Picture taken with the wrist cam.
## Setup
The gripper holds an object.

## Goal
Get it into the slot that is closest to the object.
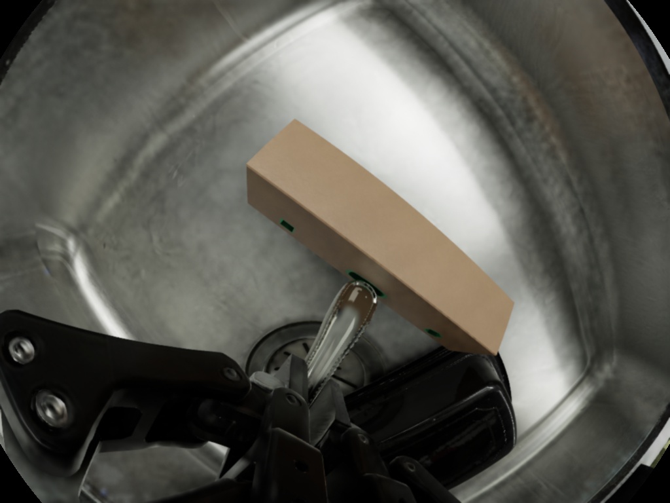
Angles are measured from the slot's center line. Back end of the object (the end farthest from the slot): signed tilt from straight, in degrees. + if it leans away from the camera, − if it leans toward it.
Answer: -13°
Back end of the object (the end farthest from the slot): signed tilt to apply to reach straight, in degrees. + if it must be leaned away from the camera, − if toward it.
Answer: 13°
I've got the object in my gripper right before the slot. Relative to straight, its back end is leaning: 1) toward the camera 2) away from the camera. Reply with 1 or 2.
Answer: 1
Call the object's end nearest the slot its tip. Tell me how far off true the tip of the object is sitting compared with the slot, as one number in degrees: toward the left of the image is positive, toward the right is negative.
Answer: 2°
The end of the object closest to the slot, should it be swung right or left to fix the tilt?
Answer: It should be swung right.
